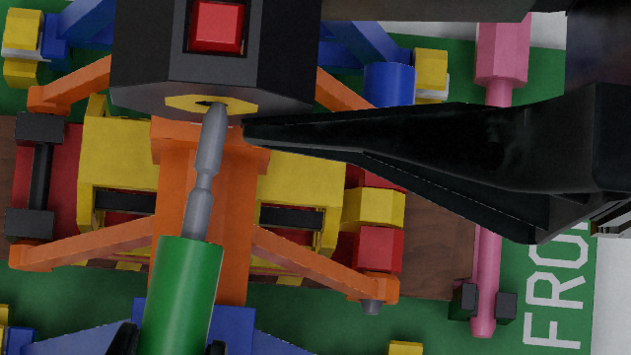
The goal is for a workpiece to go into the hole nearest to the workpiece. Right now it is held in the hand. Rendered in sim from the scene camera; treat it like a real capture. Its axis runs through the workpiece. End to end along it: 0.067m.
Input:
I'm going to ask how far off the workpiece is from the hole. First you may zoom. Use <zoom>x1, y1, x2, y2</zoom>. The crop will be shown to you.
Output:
<zoom>150, 60, 310, 220</zoom>
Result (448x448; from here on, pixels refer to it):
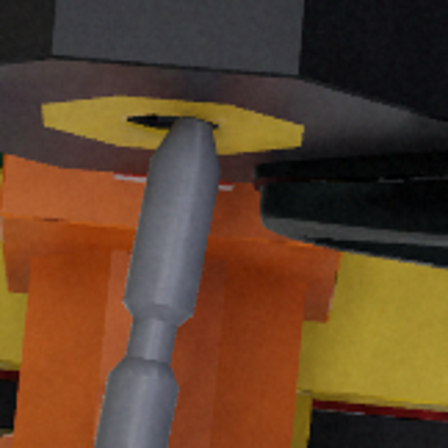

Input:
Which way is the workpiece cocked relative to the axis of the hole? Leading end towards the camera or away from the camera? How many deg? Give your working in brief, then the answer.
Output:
If it were straight, the workpiece would be seen about 79° from end-on
It's seen about 80° from end-on
Its tail end leans 80 - 79 = 1° away from the camera, so its leading end points towards the camera
Answer: Towards, 1°

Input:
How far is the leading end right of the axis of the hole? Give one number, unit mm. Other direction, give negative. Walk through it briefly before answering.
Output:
Leading end at (194, 119), hole at (173, 124)
Gap along the axis ≈ 0.8 mm
Pushed straight in, it lands at (195, 109)
Its miss has a component of 21.1 px right
Scale that way ≈ 11.91 px/mm
Offset = 21.1 / 11.91 = 1.8 mm
Answer: +1.8

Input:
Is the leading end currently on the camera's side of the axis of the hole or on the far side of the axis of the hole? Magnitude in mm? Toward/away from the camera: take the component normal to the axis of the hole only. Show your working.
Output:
Leading end at (194, 119), hole at (173, 124)
Gap along the axis ≈ 0.8 mm
Pushed straight in, it lands at (195, 109)
Its miss has a component of 16.2 px towards the camera
Scale that way ≈ 2.29 px/mm
Offset = 16.2 / 2.29 = 7.1 mm
Answer: Camera's side, 7.1 mm

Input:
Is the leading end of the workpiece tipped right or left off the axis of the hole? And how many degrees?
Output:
Right, 7°

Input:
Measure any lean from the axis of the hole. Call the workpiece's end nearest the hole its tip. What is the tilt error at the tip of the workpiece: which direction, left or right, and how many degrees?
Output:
Right, 7°

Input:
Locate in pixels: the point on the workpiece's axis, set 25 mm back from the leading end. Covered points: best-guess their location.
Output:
(137, 411)

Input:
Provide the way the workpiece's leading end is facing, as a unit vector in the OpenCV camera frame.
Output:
[0.18, -0.97, 0.14]

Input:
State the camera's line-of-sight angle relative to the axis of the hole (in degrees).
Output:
79°

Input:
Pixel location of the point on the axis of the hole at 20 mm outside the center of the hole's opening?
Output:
(155, 357)

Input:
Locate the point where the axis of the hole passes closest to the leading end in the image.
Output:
(172, 133)

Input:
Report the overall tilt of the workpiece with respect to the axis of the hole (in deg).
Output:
7°
